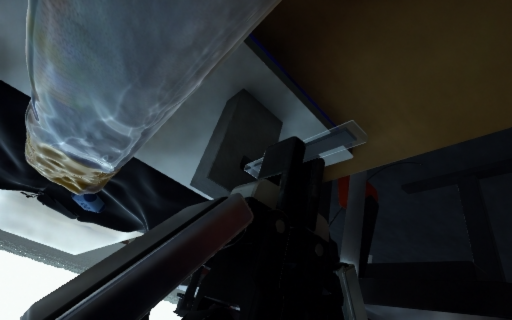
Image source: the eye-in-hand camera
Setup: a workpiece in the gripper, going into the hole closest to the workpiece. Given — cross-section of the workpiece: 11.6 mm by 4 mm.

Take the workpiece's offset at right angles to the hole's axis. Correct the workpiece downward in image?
No
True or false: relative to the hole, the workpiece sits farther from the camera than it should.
False
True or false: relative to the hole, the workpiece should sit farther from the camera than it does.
True
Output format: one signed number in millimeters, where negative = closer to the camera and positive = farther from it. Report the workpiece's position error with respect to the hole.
-2.4
